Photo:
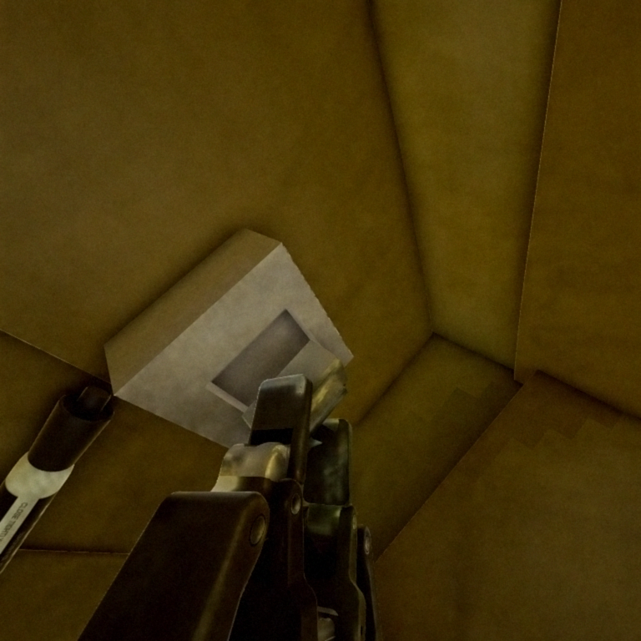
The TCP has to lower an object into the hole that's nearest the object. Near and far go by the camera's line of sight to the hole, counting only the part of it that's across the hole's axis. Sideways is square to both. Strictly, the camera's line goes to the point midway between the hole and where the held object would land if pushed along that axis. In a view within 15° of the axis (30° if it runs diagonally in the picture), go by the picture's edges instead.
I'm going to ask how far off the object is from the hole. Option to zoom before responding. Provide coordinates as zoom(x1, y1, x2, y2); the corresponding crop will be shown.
zoom(120, 290, 380, 550)
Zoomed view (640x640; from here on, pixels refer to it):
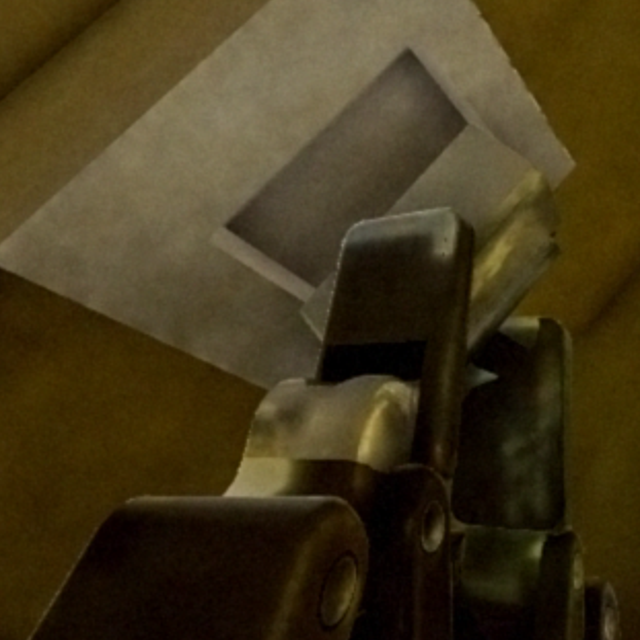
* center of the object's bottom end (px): (439,260)
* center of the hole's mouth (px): (387,199)
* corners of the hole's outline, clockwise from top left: (207,240), (417,34), (519,169), (362,338)
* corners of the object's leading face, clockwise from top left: (469,120), (547,223), (413,381), (295,309)
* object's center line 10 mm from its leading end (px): (471,289)
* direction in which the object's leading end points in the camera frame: [-0.64, -0.38, 0.67]
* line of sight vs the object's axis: 54°
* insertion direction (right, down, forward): [-0.61, -0.39, 0.69]
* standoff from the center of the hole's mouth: 2.3 mm
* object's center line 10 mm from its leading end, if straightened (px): (470,290)
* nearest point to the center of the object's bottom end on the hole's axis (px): (394,206)
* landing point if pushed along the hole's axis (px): (432,253)
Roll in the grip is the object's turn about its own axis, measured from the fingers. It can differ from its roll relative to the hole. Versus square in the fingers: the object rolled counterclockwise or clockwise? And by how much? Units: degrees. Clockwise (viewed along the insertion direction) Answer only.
0°
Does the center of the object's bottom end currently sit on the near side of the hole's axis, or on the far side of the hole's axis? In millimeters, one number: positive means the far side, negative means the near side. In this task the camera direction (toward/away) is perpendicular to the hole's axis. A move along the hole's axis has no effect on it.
19.7
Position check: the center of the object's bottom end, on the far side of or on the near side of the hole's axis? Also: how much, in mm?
19.7 mm to the far side
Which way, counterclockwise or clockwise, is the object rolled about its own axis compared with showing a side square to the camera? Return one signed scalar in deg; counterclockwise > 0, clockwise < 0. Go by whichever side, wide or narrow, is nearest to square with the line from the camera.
0
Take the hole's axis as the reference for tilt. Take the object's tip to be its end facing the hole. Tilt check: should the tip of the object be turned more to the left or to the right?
right
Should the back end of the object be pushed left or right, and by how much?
Left, 2°
